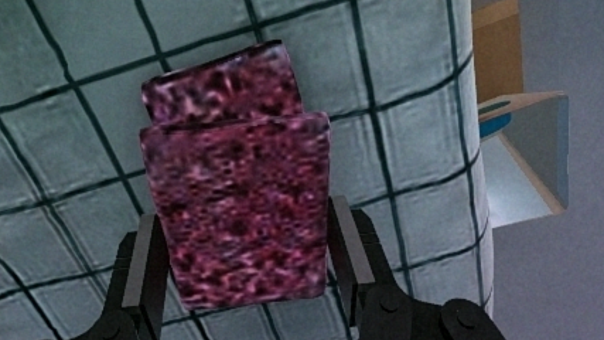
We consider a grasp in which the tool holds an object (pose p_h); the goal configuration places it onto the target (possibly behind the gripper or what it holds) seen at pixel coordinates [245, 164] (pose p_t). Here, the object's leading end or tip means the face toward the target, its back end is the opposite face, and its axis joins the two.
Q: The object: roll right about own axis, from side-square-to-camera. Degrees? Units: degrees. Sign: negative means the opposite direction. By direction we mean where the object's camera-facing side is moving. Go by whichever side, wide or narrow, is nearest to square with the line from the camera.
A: -2

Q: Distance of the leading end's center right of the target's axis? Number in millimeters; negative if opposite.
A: -0.7

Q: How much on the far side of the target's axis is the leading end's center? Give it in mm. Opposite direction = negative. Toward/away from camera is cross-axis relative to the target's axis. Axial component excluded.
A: 6.3

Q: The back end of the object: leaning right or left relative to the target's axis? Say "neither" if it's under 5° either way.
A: neither

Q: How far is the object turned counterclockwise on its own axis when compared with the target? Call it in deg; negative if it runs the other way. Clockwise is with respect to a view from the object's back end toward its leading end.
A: -12

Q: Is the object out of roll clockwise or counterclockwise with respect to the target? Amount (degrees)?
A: 12° clockwise

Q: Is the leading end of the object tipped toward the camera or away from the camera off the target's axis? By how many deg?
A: 8° toward

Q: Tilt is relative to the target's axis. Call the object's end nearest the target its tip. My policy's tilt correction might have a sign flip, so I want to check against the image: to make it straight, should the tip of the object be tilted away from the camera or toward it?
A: The tip should be tilted away from the camera.
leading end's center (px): (245, 219)
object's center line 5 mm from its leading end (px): (246, 229)
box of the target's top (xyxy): [134, 40, 338, 261]
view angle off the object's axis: 48°
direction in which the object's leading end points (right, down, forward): [-0.05, -0.52, 0.85]
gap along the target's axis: 27.6 mm
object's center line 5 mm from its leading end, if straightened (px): (245, 228)
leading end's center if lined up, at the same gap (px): (246, 205)
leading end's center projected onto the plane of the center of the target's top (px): (244, 176)
